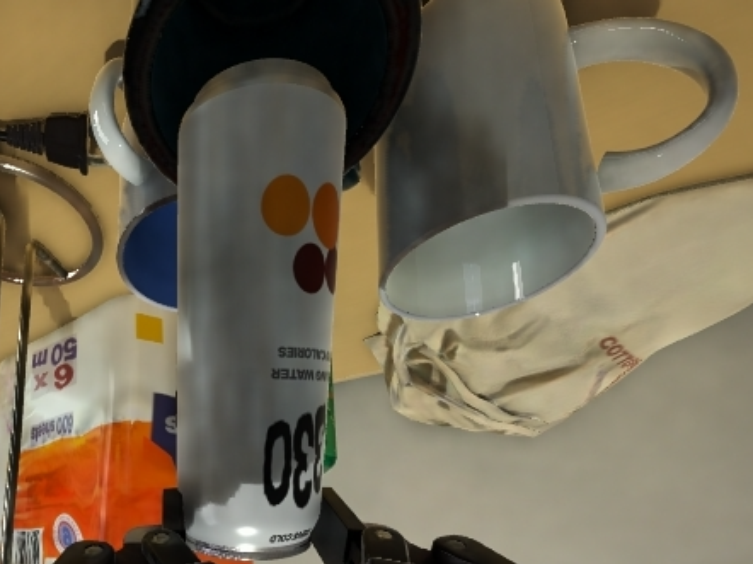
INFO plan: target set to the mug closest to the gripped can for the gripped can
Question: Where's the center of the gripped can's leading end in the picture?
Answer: (260, 109)

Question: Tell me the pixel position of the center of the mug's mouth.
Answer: (263, 100)

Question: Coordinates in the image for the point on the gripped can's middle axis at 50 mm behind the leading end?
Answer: (257, 272)

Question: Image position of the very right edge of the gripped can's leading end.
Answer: (333, 101)

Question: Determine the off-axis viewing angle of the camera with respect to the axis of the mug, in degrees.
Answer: 40°

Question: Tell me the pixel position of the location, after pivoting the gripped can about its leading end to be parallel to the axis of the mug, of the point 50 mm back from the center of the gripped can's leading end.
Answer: (264, 246)

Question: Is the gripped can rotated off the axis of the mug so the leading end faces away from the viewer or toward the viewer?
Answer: Toward

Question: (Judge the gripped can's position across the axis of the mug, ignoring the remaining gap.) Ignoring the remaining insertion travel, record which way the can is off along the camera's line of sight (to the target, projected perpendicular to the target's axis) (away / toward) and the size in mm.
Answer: Toward, 15.2 mm

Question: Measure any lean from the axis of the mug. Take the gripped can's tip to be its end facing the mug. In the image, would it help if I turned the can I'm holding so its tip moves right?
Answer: No

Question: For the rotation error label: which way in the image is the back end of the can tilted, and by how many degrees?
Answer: Left, 3°

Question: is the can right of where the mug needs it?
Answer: no

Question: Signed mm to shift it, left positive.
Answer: -1.0 mm

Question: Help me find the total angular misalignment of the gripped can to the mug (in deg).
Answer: 20°
